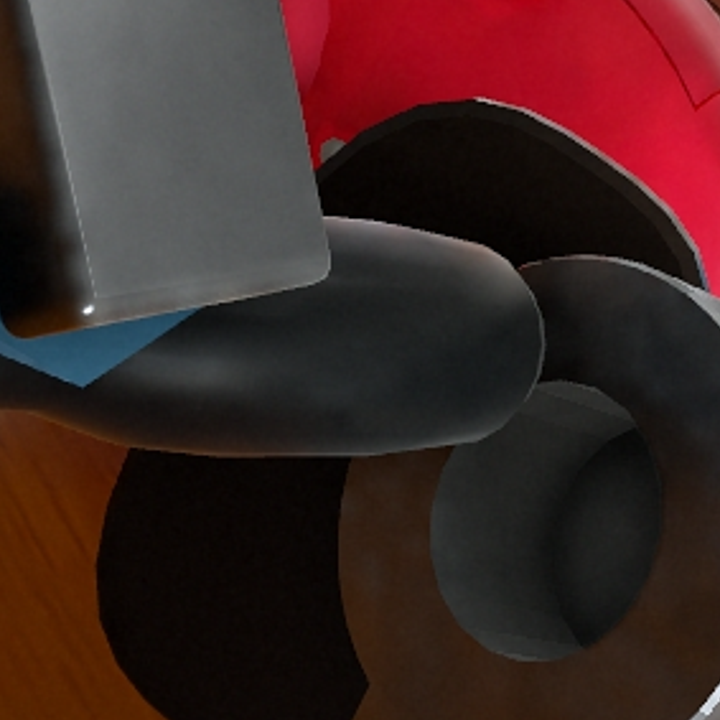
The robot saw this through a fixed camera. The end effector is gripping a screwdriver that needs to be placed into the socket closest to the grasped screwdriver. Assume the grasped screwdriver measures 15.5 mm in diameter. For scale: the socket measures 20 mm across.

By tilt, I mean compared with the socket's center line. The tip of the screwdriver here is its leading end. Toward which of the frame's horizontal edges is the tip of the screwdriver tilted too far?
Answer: Toward the top edge
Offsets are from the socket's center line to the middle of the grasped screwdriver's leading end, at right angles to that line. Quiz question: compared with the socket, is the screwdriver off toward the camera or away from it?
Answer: Away from it
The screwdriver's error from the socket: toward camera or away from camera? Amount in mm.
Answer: Away from camera, 8.2 mm.
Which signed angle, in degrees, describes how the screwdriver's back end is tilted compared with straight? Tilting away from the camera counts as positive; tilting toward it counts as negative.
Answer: -6°
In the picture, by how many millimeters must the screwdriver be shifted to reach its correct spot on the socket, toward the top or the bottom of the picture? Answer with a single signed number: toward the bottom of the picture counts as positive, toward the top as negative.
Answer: +11.0 mm
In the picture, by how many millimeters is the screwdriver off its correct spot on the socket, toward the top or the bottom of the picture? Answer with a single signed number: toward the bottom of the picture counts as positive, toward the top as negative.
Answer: -11.0 mm
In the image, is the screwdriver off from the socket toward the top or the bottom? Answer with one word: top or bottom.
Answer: top
